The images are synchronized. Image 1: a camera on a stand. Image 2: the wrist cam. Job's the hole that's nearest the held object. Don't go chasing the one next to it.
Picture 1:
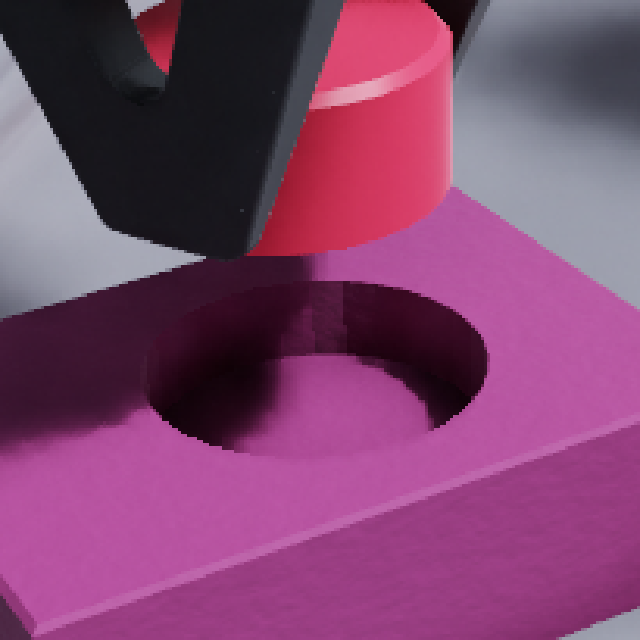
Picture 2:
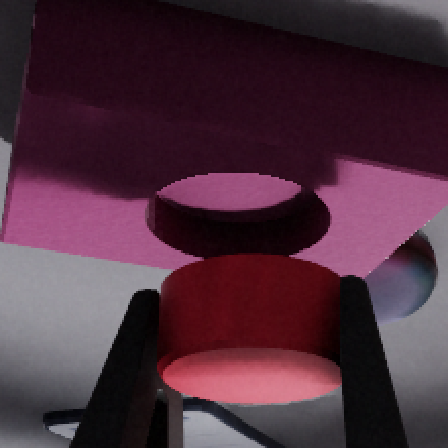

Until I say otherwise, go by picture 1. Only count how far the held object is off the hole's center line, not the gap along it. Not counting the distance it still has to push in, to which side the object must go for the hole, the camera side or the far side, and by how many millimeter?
To the camera side, 5.9 mm.
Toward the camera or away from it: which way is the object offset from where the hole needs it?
Away
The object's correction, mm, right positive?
1.7 mm
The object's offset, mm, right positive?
-1.7 mm
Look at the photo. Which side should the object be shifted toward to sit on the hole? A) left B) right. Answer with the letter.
B
